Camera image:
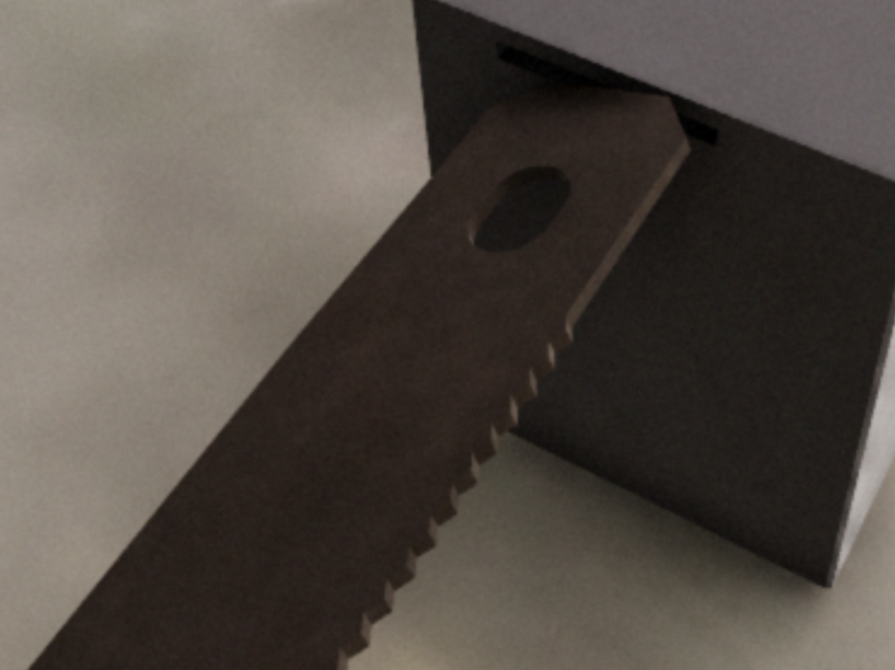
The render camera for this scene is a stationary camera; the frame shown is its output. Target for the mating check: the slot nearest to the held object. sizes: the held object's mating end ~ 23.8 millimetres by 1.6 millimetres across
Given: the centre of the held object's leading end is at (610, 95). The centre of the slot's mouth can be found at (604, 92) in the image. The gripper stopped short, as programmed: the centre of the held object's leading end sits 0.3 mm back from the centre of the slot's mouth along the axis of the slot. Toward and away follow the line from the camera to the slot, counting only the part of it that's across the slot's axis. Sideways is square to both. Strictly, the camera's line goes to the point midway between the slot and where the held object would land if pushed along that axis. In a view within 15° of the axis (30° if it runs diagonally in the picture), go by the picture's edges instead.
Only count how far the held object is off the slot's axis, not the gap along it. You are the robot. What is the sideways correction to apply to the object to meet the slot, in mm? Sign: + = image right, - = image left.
-1 mm

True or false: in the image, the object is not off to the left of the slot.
True

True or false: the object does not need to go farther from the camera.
False

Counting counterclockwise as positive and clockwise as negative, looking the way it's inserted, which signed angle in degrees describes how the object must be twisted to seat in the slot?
-20°

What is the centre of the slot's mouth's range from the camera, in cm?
16.1 cm

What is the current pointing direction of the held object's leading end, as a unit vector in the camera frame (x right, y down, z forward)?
[0.49, -0.63, 0.60]

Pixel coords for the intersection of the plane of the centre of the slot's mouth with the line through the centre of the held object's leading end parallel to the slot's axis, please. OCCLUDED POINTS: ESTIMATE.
(612, 92)
